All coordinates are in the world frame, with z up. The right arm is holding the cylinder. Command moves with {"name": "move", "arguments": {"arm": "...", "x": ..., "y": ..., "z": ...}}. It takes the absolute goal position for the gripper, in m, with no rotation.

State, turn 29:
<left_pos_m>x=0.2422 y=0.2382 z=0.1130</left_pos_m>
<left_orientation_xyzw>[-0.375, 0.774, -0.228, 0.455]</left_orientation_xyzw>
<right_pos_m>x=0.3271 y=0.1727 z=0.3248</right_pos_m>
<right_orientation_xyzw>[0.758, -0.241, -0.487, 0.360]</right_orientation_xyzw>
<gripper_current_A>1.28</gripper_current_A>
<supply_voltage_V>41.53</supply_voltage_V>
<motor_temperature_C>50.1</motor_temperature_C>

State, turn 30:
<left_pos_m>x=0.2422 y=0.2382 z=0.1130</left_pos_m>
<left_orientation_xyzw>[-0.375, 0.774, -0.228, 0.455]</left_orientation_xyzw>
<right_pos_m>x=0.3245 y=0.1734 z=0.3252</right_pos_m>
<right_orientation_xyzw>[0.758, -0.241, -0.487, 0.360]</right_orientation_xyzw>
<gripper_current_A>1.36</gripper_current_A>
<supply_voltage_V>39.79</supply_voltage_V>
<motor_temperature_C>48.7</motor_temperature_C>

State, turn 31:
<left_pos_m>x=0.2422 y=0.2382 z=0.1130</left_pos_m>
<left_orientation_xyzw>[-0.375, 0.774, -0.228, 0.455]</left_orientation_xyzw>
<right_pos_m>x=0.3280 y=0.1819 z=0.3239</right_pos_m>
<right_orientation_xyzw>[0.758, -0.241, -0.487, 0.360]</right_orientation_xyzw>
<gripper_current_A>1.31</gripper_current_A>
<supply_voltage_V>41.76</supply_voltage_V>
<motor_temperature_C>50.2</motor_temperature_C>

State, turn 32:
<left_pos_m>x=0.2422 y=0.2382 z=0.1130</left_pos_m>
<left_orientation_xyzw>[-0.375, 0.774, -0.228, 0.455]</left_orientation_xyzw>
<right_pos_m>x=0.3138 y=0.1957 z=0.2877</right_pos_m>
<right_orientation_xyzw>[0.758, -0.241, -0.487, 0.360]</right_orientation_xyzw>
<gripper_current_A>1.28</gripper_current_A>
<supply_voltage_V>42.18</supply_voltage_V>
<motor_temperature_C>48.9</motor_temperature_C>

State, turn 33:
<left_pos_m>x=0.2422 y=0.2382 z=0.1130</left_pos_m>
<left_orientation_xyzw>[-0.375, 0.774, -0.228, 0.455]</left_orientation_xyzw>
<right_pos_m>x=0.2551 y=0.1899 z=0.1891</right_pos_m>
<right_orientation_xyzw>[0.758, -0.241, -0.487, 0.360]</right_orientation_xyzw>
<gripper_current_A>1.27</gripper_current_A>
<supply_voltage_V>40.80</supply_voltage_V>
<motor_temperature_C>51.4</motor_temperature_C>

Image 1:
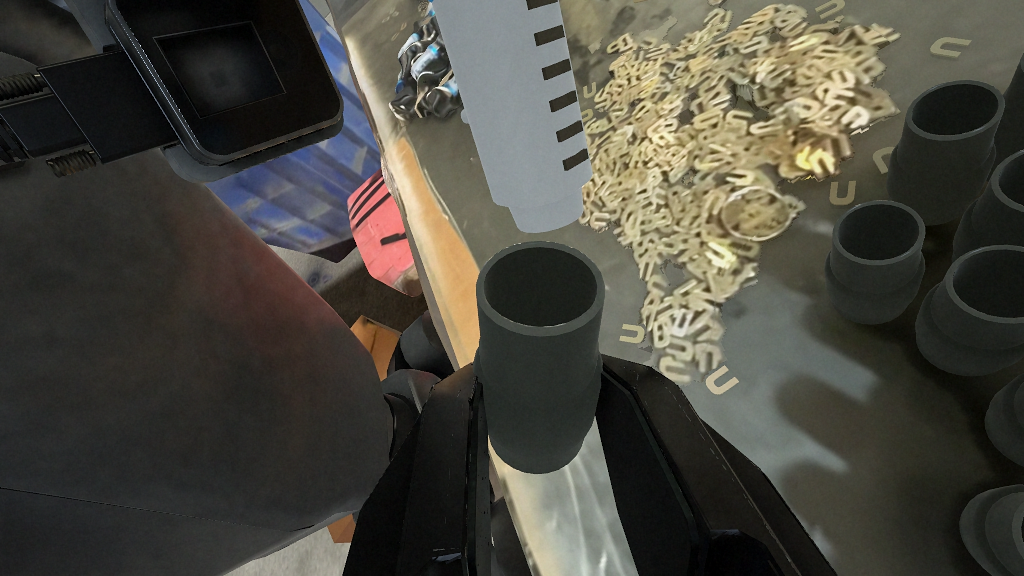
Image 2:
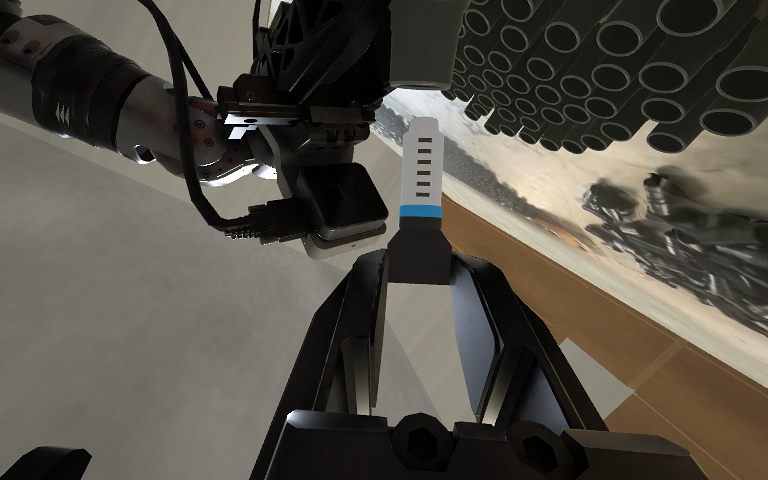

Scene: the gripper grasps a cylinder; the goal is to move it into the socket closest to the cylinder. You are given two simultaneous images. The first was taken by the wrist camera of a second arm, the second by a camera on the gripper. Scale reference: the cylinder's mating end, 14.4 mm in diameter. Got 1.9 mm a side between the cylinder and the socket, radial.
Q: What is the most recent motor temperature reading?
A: 51.4 C
